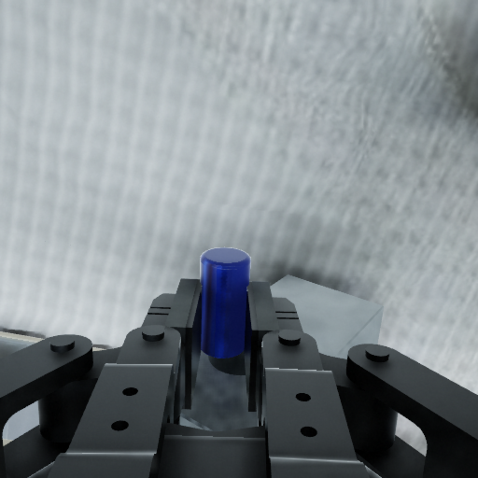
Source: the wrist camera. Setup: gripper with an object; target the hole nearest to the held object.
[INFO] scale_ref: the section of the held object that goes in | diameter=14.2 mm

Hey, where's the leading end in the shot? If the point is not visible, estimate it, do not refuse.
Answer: x=222, y=345
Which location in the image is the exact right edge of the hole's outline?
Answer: x=269, y=357
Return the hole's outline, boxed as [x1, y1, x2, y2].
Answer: [208, 339, 269, 375]
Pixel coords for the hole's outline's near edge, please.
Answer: x=238, y=375
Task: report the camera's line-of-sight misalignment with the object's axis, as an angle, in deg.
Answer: 58 deg
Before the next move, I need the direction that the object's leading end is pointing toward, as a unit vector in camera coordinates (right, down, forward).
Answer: [-0.04, 0.94, 0.34]
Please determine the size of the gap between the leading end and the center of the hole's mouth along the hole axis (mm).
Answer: 4.5 mm
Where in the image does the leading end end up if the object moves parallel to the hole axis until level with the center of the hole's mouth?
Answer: x=221, y=357
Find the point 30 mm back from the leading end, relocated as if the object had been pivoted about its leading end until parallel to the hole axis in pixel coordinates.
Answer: x=225, y=257
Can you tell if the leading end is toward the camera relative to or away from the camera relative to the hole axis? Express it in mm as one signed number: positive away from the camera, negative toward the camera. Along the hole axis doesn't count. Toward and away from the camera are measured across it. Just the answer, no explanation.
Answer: -1.2
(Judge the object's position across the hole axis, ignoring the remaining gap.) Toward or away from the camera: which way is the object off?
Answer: Toward the camera
